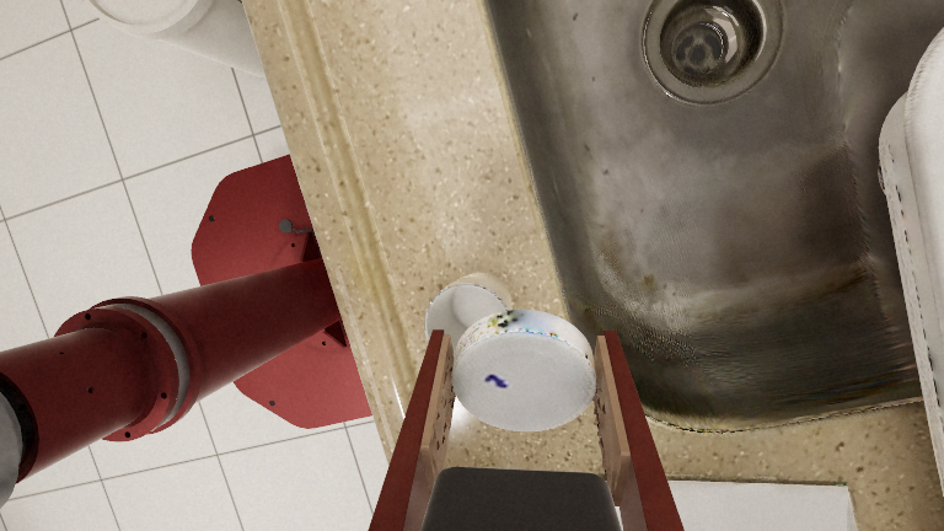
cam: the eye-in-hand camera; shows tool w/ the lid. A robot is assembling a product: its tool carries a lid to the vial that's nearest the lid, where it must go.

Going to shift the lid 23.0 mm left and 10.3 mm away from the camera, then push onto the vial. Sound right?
Not yet. Swing the lid's rear end 8.2° left and 24.3° toward the camera, pivoting on its leading end. Then make that move, and push it straight on.
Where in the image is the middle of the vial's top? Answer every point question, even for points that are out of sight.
(467, 326)
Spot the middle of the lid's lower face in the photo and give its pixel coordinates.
(522, 362)
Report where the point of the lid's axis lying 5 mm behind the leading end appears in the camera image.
(522, 374)
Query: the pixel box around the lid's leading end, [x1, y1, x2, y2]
[454, 308, 592, 408]
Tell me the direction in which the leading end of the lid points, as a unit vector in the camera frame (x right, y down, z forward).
[0.09, -0.54, 0.84]
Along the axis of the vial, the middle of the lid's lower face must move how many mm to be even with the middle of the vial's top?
53.1 mm
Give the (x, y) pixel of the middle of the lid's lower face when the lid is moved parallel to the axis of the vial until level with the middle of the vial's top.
(525, 320)
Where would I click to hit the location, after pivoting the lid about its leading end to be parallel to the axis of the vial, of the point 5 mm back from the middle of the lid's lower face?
(522, 368)
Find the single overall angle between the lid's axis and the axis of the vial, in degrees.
25.6°
